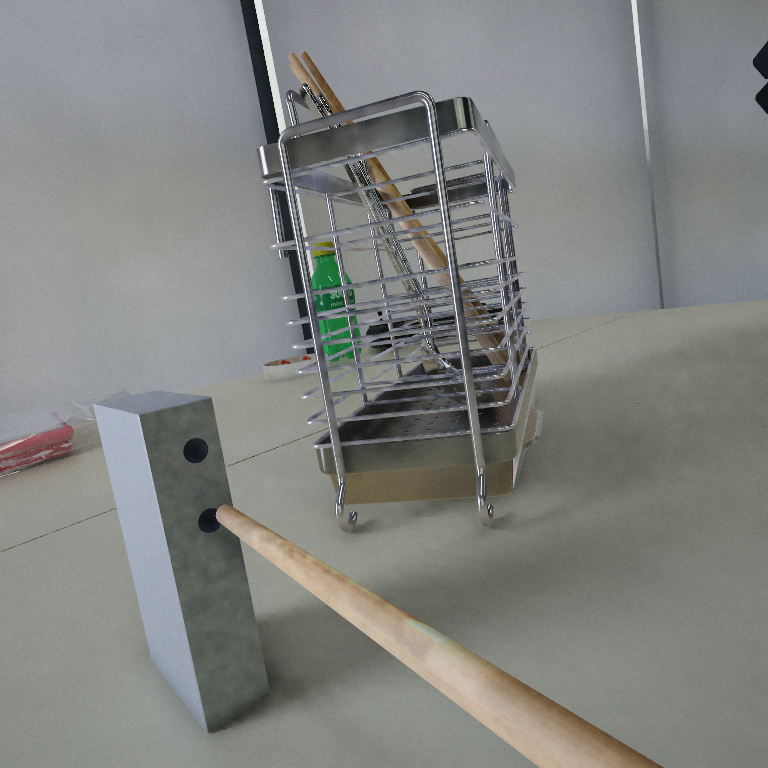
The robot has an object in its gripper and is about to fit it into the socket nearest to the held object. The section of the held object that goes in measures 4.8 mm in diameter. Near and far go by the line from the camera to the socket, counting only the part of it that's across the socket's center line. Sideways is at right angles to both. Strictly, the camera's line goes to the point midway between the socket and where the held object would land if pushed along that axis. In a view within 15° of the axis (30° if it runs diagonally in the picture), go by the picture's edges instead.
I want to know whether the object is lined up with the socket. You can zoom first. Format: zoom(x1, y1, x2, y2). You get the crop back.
zoom(180, 470, 280, 570)
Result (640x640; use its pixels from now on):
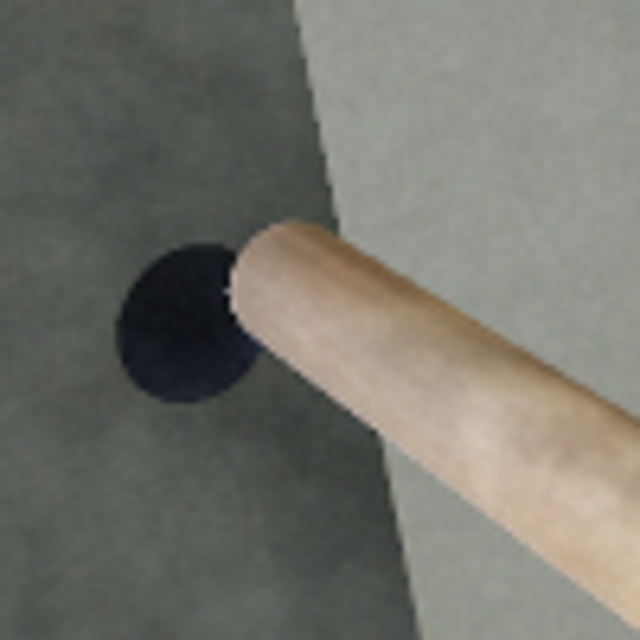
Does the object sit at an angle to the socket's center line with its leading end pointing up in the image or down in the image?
up
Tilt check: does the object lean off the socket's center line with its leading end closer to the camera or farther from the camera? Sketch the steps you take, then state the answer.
If it were straight, the object would be seen about 26° from end-on
It's seen about 33° from end-on
Its tail end leans 33 - 26 = 7° farther from the camera, so its leading end points closer to the camera
Answer: closer
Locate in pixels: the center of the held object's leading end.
(282, 277)
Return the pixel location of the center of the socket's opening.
(194, 324)
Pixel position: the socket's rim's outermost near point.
(129, 290)
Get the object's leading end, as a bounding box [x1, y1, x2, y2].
[224, 216, 339, 337]
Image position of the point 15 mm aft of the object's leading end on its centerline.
(497, 422)
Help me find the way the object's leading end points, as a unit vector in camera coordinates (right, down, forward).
[-0.65, -0.14, 0.74]
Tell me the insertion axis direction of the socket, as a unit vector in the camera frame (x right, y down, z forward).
[-0.61, -0.03, 0.79]
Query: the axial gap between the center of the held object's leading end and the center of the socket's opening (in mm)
5.3 mm
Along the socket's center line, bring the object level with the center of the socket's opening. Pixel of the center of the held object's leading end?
(223, 247)
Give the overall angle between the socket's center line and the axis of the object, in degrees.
8 degrees
